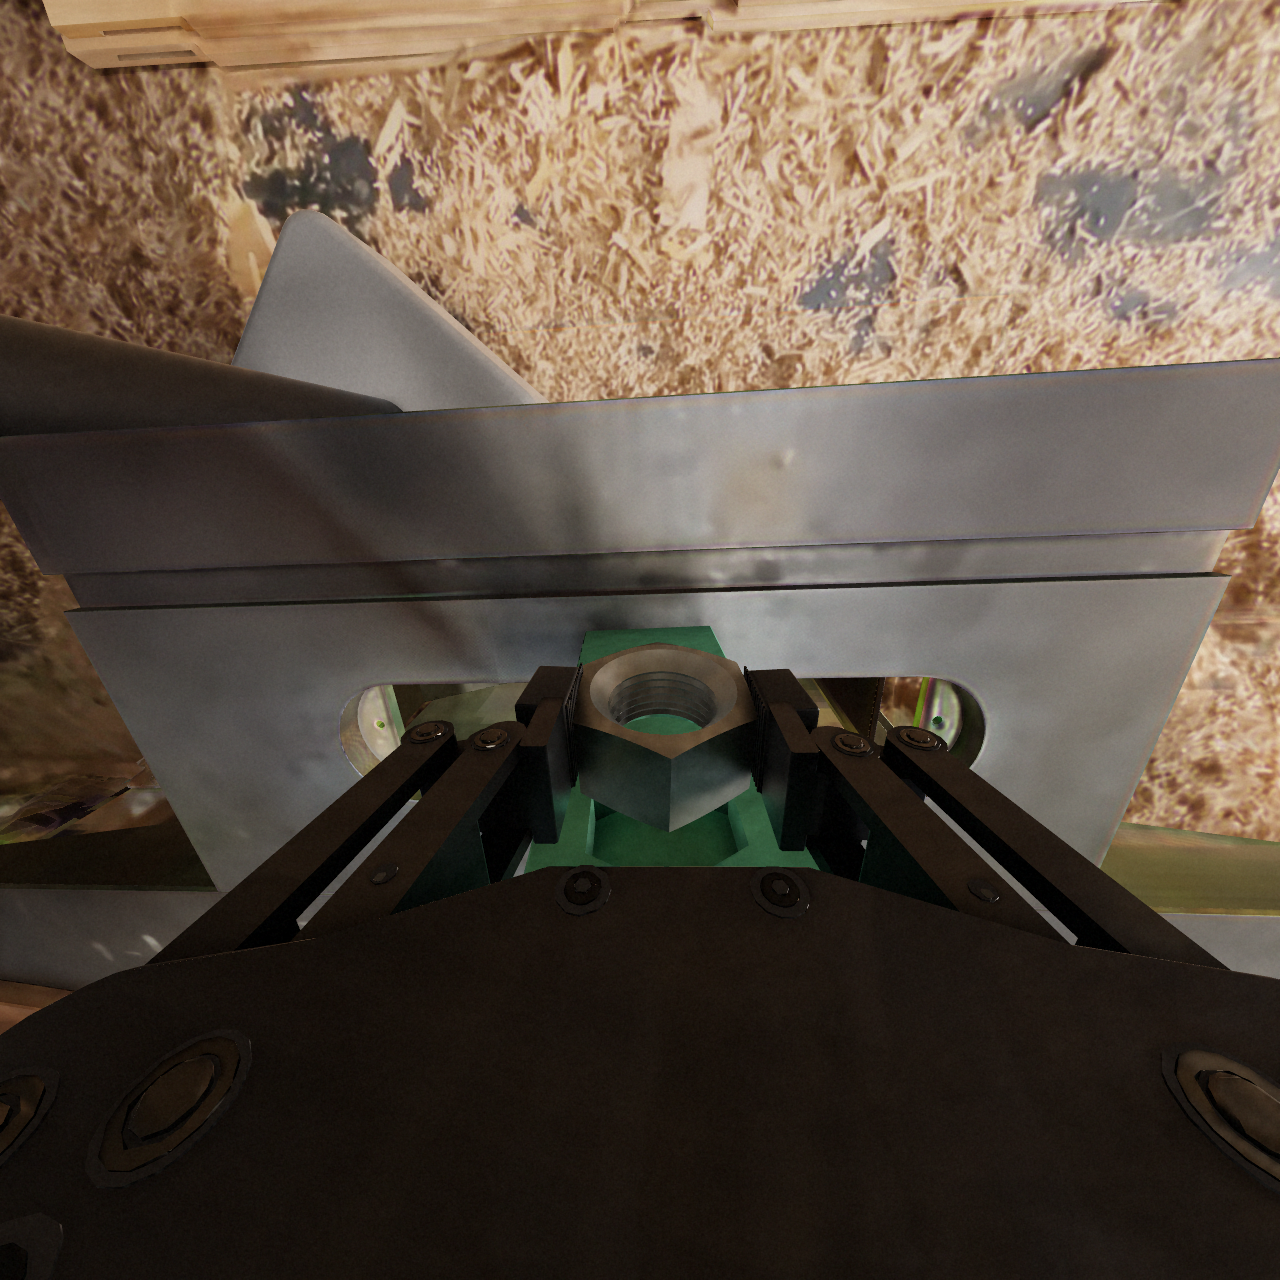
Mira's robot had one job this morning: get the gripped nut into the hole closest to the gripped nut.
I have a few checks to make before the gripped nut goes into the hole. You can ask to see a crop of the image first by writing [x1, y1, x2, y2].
[490, 640, 1010, 1160]
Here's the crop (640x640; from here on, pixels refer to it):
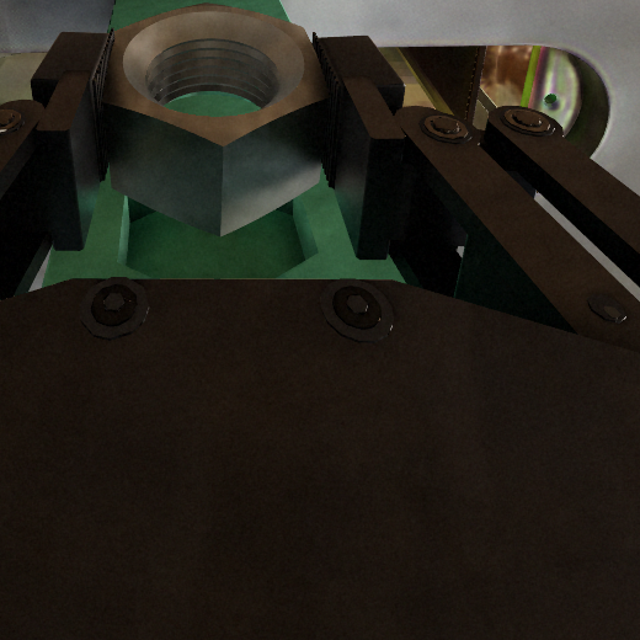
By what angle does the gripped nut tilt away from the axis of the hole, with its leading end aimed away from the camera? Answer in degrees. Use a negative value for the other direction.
7
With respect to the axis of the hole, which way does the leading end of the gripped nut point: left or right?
left
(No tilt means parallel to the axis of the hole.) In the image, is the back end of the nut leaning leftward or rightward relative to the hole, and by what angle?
Rightward, 2°
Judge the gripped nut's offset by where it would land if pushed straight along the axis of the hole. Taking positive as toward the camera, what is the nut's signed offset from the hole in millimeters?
+9 mm
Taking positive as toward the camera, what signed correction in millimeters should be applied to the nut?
-9 mm
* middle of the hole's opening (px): (213, 215)
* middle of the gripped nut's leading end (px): (211, 146)
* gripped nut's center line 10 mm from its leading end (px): (212, 101)
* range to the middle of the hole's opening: 12.1 cm
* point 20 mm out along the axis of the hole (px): (211, 134)
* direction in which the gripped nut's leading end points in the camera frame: [0.01, 0.88, 0.48]
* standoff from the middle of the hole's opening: 24 mm
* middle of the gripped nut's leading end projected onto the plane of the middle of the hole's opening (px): (213, 249)
